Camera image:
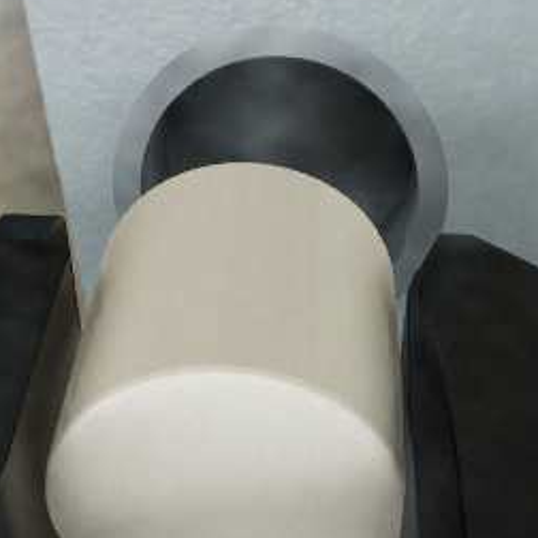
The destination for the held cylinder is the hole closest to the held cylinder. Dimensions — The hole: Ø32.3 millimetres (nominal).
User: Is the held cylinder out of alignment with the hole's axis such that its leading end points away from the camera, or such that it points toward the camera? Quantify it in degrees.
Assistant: Toward, 9°
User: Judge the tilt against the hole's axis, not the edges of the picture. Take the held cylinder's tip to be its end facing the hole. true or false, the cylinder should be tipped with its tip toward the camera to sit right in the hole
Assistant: false
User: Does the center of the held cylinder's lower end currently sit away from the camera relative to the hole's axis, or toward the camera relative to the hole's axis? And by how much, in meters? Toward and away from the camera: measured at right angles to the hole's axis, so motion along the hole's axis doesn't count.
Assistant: Away, 0.0003 m
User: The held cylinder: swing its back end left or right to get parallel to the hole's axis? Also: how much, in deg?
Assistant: Left, 5°
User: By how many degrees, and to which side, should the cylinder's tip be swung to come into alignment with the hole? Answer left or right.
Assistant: 5 degrees, right
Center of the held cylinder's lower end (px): x=246, y=287
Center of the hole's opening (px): x=277, y=194
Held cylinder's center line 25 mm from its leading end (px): x=229, y=467
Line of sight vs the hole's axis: 22°
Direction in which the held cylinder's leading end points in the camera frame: [0.08, -0.62, 0.78]
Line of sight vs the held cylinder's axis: 36°
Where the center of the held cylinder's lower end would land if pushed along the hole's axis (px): x=270, y=195
